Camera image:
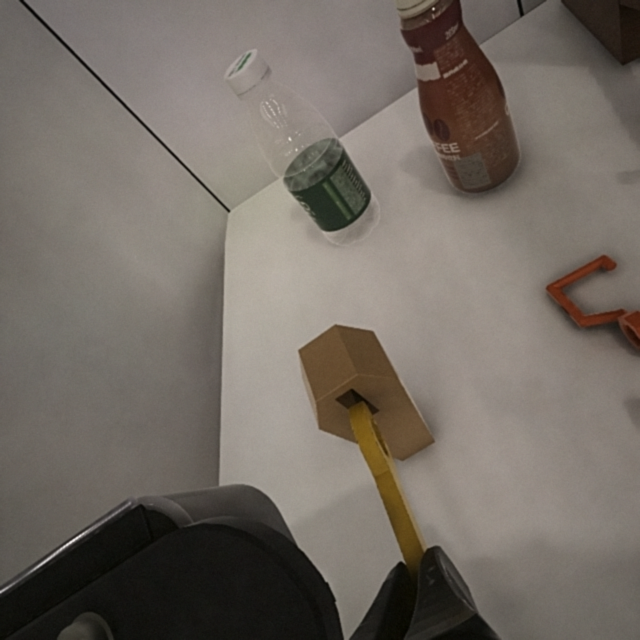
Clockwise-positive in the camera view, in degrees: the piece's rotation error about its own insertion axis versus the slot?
9°
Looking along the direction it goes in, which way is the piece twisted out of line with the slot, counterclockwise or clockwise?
It's twisted 9° clockwise out of line.
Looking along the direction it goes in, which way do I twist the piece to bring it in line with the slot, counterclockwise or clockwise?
Twist it 9° counterclockwise.
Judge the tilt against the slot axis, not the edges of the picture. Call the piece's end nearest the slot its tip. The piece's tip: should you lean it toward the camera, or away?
toward
